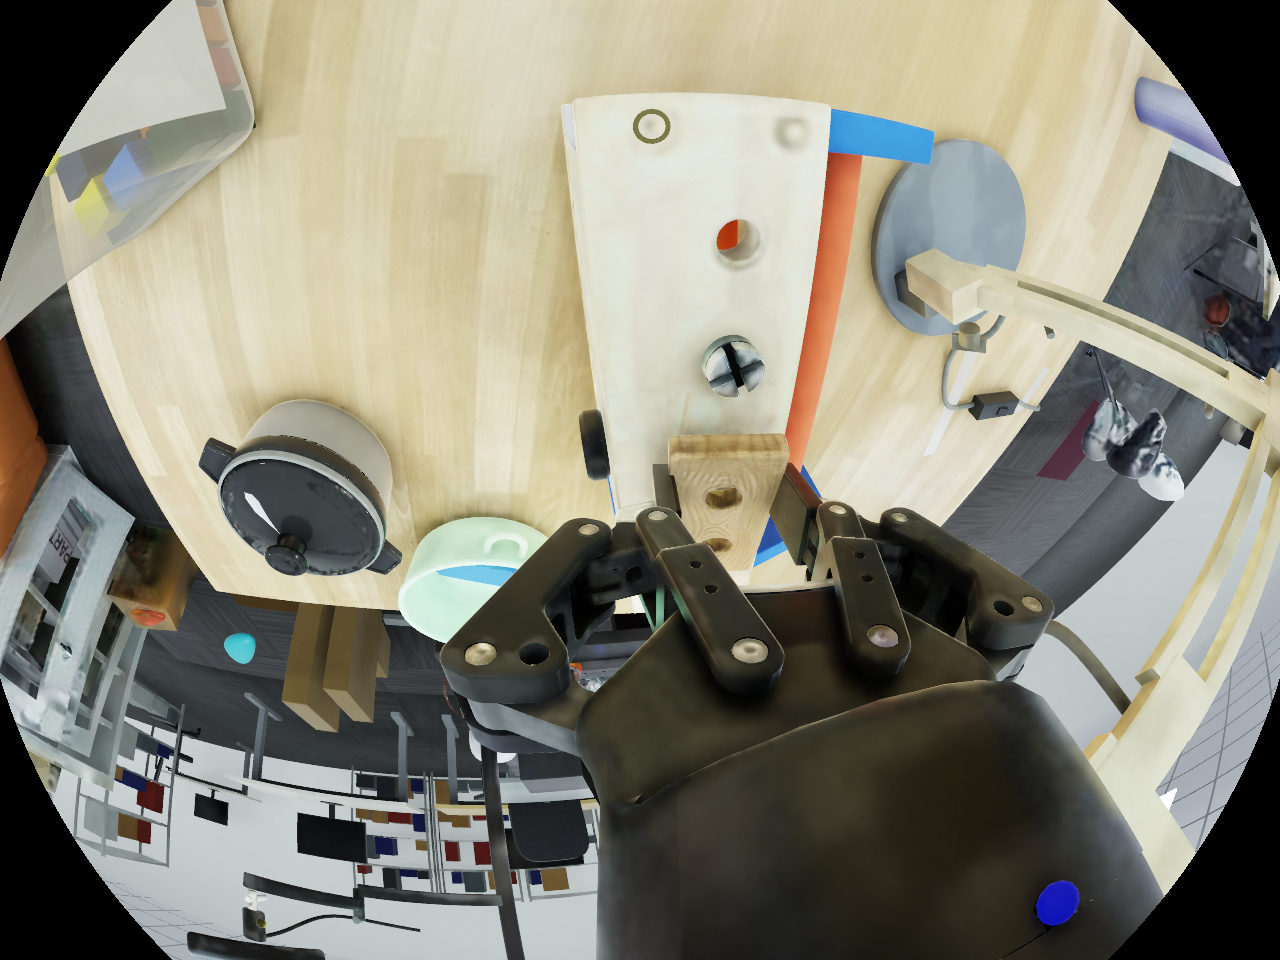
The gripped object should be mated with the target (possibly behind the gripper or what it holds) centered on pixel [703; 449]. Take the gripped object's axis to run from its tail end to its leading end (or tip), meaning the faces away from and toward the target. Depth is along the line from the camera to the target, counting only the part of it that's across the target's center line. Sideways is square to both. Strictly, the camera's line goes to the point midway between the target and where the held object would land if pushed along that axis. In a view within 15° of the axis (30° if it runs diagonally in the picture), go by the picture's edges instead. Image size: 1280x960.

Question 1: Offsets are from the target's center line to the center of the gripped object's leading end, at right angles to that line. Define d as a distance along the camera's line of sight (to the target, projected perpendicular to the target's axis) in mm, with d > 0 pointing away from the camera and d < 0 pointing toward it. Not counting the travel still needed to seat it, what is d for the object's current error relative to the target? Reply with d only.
24
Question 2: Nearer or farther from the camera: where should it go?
nearer
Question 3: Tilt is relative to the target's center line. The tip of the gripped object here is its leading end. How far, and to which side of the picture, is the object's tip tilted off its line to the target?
12° to the right
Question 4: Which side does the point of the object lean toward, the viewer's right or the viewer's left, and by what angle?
The viewer's right, 12°
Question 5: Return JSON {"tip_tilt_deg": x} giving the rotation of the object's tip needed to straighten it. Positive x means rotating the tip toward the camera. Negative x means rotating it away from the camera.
{"tip_tilt_deg": -3}
